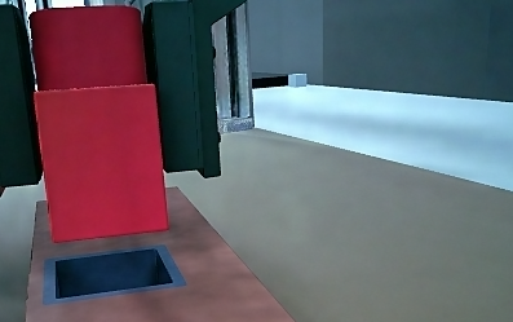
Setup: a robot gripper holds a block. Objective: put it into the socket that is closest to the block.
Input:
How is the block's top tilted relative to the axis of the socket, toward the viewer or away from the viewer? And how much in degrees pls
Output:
away, 8 degrees
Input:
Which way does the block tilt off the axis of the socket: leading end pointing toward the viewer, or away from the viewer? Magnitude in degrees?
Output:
toward, 8 degrees
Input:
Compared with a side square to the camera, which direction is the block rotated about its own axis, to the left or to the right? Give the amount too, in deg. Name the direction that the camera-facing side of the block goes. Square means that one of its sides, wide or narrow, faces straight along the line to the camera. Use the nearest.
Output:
right, 2 degrees
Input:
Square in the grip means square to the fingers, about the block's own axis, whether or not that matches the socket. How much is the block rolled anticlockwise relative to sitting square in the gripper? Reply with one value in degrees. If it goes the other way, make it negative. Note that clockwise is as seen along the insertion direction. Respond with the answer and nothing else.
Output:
1
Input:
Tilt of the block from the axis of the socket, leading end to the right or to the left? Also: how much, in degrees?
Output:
0 degrees
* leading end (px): [108, 229]
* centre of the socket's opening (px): [110, 271]
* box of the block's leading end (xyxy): [52, 217, 169, 243]
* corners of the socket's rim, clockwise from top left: [55, 261], [156, 248], [173, 282], [55, 299]
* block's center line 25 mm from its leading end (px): [98, 141]
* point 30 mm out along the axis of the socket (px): [99, 171]
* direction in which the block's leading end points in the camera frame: [0.08, 0.98, 0.19]
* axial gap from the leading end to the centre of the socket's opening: 13 mm
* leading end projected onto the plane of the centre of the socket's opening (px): [113, 271]
